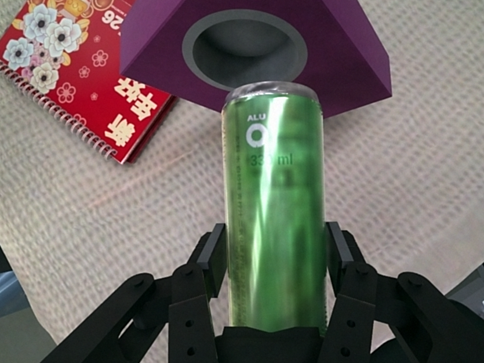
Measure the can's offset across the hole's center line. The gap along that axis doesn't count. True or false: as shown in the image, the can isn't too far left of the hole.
True
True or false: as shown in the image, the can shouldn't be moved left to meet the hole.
False
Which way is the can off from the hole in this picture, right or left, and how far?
Right, 13 mm
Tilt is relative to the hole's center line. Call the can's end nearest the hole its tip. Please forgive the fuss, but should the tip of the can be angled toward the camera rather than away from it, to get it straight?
No
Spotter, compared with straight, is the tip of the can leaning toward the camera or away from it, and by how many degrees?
Toward the camera, 6.7°
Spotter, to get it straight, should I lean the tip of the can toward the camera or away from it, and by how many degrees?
Away from the camera, 6.7°
